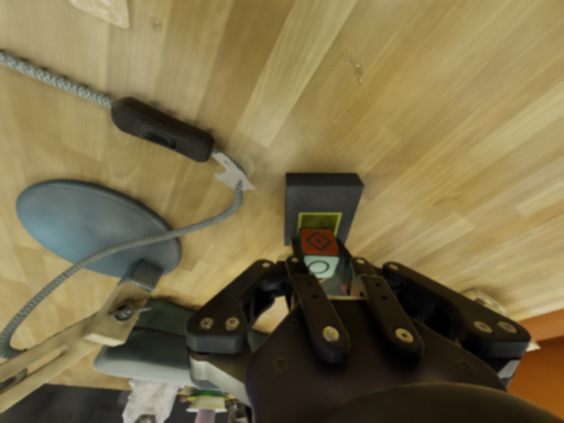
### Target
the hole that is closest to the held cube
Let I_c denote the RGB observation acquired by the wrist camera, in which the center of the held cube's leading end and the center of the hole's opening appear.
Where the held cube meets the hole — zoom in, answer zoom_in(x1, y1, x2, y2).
zoom_in(260, 190, 380, 310)
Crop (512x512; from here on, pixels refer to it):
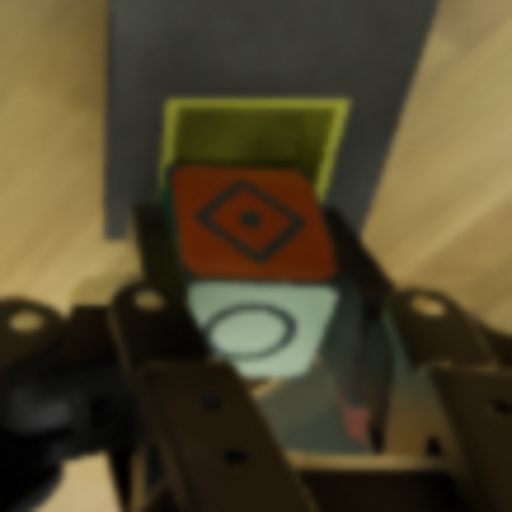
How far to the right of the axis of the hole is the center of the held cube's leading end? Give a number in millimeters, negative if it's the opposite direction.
-6
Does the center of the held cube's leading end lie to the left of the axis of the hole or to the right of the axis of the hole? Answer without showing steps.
Left
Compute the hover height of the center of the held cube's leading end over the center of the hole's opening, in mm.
8 mm
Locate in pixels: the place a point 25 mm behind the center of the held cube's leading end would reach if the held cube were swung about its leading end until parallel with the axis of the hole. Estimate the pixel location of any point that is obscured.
(241, 315)
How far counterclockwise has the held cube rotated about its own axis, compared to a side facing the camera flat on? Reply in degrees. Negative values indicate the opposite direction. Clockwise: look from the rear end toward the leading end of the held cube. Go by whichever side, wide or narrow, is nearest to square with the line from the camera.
-18
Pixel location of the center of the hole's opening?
(246, 164)
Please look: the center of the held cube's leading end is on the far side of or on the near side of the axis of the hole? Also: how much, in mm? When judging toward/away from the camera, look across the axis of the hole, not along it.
Far side, 6 mm
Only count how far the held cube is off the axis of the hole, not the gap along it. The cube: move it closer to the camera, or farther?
Closer
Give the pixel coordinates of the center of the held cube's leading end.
(225, 215)
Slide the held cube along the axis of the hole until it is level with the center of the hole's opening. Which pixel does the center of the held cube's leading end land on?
(220, 187)
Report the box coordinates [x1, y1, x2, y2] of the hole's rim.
[167, 107, 336, 215]
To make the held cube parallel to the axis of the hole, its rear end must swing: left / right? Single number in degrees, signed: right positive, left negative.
-1
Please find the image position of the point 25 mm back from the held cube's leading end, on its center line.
(244, 314)
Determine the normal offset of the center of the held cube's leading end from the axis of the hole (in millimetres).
9 mm
